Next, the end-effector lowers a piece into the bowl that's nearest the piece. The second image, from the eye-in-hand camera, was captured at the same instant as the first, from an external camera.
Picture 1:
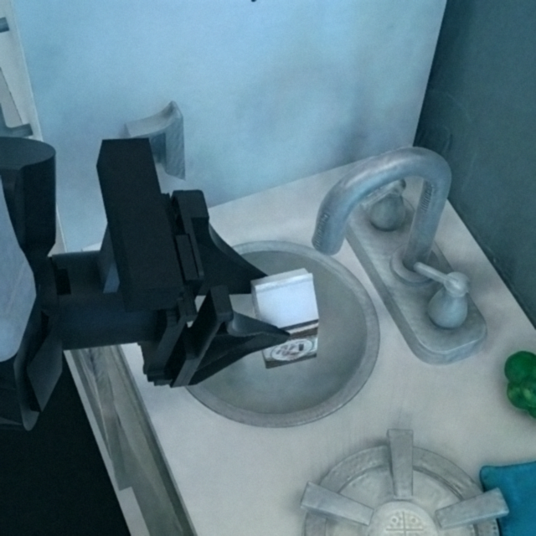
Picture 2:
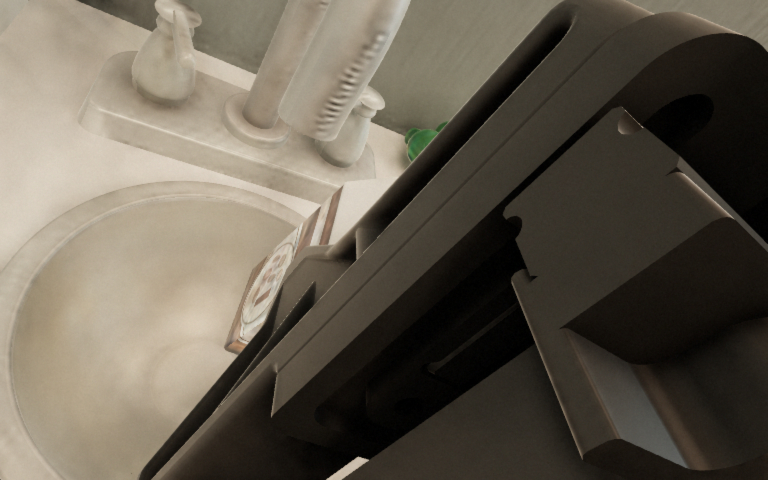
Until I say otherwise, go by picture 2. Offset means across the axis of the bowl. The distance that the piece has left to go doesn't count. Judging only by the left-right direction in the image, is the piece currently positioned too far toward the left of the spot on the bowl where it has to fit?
No
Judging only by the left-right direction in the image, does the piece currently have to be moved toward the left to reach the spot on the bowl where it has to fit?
Yes
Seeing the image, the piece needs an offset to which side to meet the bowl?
The left
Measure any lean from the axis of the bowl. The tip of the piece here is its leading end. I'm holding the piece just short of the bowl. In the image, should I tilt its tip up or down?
Down
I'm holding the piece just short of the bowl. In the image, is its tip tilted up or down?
Up
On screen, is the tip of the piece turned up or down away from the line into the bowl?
up
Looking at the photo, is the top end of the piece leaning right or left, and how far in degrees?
Right, 7°
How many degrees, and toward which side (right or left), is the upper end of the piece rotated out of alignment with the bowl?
7° to the right
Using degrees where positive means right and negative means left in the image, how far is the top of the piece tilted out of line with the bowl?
7°
